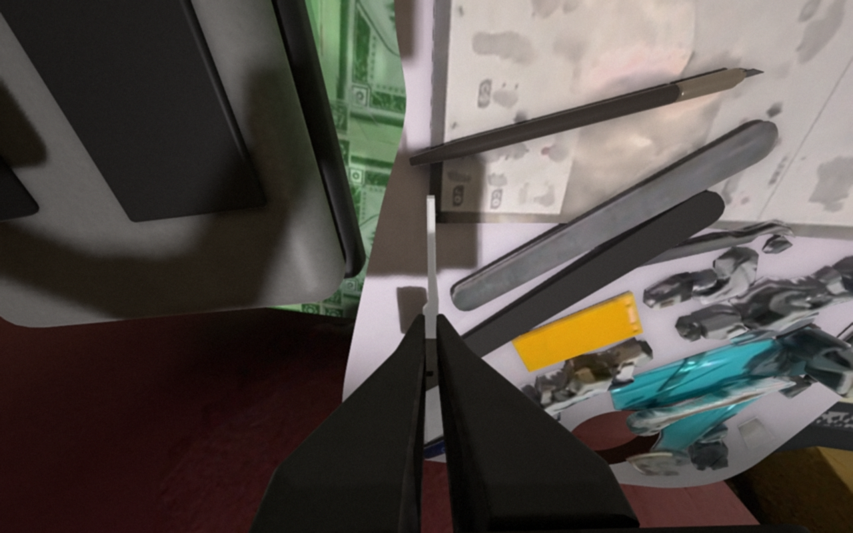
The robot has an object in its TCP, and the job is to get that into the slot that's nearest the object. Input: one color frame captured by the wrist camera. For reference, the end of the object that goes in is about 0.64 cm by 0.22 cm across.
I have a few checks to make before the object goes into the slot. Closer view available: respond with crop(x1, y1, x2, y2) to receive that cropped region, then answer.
crop(380, 270, 510, 400)
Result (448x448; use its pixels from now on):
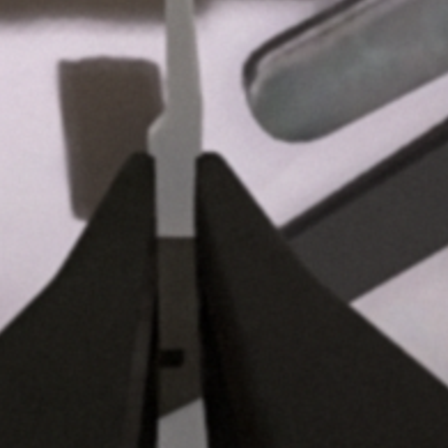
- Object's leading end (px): (175, 231)
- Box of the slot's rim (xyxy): [130, 348, 184, 368]
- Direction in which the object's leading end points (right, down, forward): [0.03, 0.70, 0.71]
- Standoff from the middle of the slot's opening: 23 mm
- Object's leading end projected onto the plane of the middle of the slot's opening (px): (181, 356)

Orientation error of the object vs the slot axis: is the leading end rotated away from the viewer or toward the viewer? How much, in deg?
19° away

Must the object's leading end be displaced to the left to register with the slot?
Yes

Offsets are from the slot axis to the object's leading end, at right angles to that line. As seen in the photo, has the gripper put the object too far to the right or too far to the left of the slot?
It has put it too far to the right.
